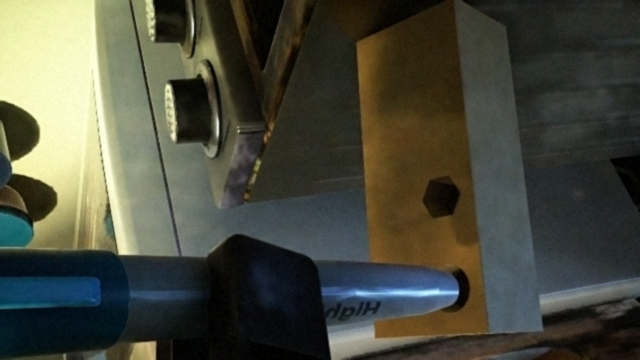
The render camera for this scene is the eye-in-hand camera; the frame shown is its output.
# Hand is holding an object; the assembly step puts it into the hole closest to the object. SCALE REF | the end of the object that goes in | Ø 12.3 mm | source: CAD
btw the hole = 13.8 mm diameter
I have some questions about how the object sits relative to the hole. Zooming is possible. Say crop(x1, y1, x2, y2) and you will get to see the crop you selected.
crop(290, 100, 550, 360)
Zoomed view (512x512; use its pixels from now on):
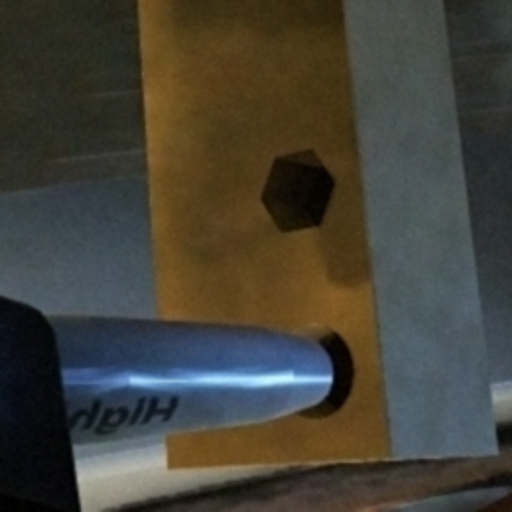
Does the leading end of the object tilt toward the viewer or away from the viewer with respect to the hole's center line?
away
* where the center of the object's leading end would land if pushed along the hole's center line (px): (355, 374)
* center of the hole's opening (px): (313, 371)
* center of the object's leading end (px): (304, 372)
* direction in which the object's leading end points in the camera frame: [0.69, 0.10, 0.72]
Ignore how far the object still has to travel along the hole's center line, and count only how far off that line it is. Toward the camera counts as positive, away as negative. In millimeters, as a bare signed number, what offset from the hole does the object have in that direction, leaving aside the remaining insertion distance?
7.2
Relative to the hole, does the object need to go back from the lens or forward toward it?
Back from the lens, 7.2 mm.
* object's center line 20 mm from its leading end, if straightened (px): (212, 368)
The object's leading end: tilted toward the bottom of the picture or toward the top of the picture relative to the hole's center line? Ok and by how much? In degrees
2.3 degrees up
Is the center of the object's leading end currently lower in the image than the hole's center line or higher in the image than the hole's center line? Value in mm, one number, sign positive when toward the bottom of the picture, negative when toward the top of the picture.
+0.2
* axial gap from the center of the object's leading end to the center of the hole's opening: 12.6 mm
